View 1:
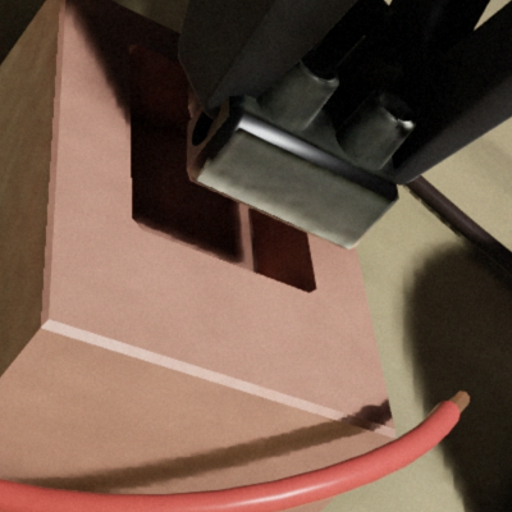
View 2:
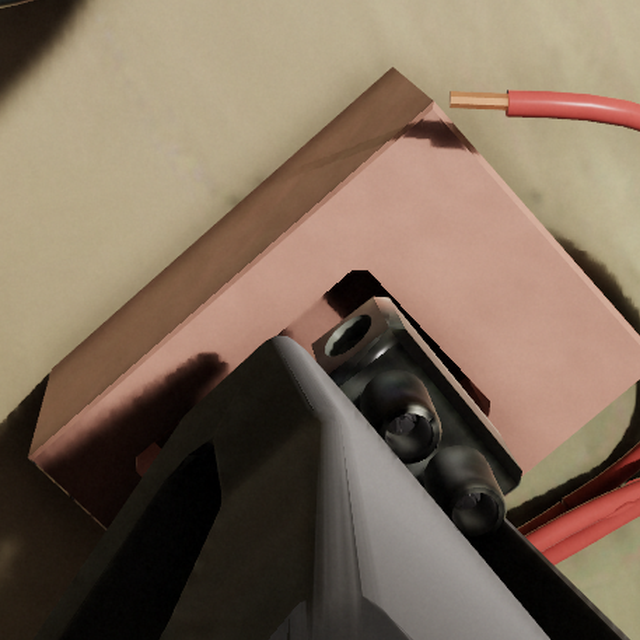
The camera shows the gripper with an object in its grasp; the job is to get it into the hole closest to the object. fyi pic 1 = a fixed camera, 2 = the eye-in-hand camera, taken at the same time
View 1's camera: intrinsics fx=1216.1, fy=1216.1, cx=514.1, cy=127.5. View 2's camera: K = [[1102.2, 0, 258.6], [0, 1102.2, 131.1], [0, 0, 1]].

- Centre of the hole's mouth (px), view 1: [219, 162]
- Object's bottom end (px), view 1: [264, 132]
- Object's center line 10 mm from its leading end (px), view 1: [314, 72]
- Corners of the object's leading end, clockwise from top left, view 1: [185, 17], [329, 93], [351, 259], [180, 183]
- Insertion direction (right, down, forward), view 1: [-0.64, 0.68, 0.36]
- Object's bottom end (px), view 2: [320, 453]
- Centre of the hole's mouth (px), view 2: [314, 436]
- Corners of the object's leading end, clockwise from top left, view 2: [135, 474], [379, 285], [500, 433], [263, 611]
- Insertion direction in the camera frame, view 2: [-0.07, -0.21, 0.97]
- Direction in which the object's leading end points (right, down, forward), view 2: [-0.08, -0.22, 0.97]
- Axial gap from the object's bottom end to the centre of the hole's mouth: 7 mm
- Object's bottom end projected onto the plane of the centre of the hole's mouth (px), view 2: [312, 421]
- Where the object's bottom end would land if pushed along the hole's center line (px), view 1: [231, 172]

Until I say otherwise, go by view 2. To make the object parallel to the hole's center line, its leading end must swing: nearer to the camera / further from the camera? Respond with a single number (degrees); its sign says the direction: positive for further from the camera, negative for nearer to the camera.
0.3

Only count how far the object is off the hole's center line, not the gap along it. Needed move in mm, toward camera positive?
-2 mm

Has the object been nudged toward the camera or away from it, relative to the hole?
Toward it

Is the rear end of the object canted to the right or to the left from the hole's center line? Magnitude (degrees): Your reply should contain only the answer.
0.8° right

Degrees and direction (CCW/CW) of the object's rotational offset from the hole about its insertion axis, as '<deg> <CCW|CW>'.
3.6 CW

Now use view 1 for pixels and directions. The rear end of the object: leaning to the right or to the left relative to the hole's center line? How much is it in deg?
0.3° left
